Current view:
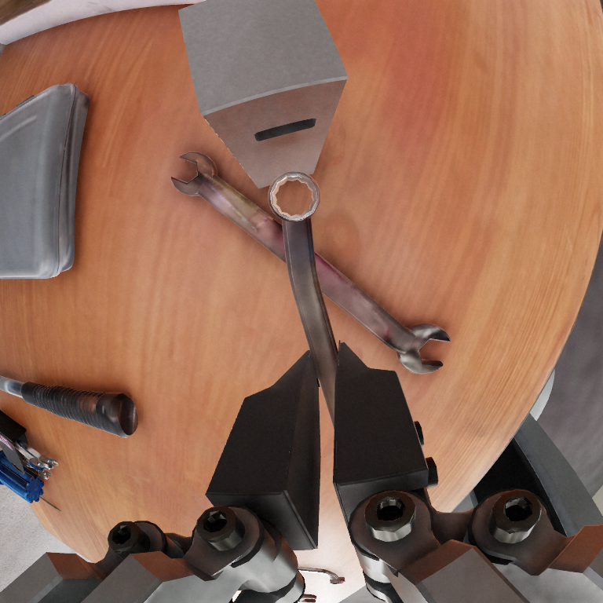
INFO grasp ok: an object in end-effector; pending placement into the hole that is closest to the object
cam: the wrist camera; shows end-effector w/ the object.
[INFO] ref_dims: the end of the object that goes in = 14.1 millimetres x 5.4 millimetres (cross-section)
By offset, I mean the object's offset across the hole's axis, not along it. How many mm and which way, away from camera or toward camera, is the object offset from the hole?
4 mm away from the camera.
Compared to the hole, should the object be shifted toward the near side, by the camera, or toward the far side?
Toward the near side, 4 mm.
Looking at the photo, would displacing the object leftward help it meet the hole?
No
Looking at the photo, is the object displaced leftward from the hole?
Yes
